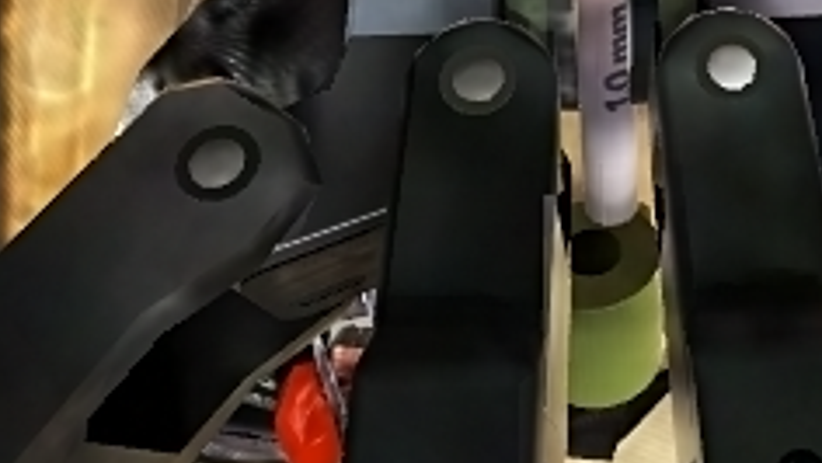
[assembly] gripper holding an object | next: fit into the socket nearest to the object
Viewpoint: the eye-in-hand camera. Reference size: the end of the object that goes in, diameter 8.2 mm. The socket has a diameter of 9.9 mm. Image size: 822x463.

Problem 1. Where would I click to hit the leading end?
(611, 206)

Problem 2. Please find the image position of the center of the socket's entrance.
(592, 251)

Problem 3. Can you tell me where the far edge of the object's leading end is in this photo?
(610, 185)

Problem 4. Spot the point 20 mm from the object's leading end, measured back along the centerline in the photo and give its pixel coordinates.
(608, 112)

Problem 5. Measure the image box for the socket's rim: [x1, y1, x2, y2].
[561, 228, 622, 276]

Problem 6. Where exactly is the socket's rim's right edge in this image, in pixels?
(622, 249)

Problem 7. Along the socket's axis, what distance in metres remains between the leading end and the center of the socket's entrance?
0.0142 m

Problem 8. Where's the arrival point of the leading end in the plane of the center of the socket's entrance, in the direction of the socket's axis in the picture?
(614, 267)

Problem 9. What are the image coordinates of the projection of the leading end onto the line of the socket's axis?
(587, 191)

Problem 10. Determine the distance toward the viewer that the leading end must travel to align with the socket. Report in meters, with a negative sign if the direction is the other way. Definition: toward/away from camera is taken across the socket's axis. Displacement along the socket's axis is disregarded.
-0.0035

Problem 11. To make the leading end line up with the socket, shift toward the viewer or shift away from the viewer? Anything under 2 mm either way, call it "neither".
away

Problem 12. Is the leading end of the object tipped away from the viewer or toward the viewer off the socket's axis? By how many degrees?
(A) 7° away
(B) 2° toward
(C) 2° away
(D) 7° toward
C

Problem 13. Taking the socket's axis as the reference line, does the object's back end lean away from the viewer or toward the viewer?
toward

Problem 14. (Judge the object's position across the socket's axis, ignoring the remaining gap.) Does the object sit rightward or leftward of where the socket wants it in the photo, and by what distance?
Rightward, 3.5 mm

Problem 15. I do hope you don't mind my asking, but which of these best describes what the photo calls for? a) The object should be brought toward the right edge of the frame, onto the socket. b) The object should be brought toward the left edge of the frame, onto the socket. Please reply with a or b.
b

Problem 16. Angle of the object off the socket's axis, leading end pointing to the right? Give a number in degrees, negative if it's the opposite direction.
-1
